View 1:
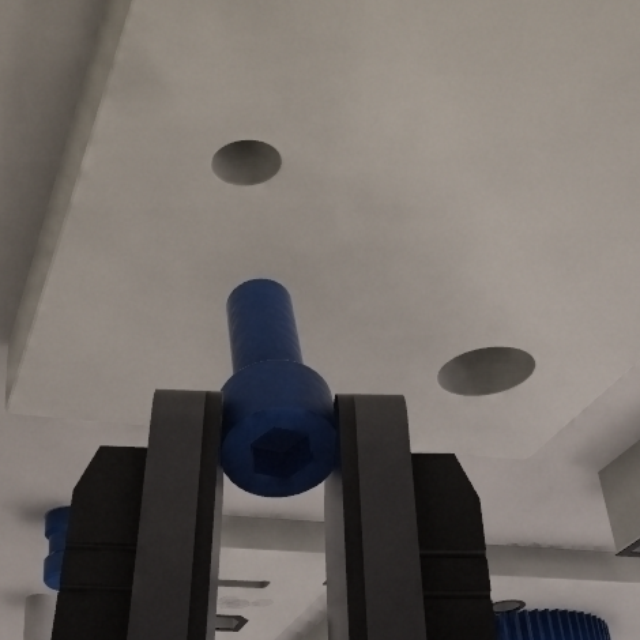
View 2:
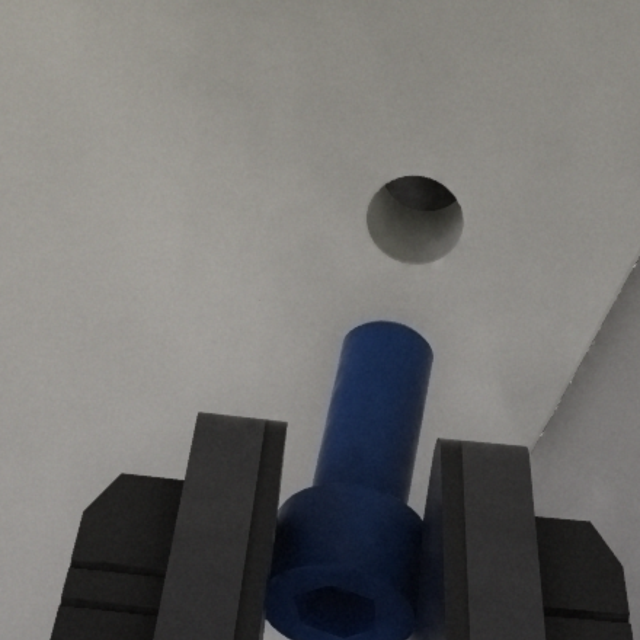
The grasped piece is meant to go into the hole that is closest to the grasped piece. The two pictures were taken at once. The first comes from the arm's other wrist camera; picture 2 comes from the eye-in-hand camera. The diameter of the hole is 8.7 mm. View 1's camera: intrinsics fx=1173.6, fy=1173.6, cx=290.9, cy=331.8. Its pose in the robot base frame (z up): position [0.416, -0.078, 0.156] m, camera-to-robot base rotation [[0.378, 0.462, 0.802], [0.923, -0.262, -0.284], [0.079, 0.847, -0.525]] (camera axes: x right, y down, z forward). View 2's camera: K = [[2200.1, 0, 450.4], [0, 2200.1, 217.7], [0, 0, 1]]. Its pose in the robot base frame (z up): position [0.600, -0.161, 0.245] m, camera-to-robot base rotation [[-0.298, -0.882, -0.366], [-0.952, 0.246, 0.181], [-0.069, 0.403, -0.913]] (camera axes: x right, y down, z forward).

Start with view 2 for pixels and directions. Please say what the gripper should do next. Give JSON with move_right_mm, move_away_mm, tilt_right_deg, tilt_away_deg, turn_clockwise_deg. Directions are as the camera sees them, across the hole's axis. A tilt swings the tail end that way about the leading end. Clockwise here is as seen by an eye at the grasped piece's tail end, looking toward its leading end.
{"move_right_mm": 0.0, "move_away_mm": -1.7, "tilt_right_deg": -1, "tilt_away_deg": -22, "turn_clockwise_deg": 0}
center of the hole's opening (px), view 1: (246, 164)
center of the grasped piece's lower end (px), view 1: (258, 303)
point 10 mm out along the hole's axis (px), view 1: (251, 226)
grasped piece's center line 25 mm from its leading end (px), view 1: (279, 442)
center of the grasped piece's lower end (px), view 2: (388, 348)
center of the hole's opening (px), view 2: (414, 221)
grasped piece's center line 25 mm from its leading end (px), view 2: (340, 594)
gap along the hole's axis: 22.8 mm
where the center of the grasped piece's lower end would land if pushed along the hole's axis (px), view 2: (411, 237)
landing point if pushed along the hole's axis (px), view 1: (247, 155)

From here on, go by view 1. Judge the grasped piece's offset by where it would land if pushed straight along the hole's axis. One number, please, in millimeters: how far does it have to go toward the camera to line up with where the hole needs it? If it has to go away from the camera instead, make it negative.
-1.7 mm

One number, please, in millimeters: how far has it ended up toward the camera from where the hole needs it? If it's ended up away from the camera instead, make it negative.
+1.7 mm
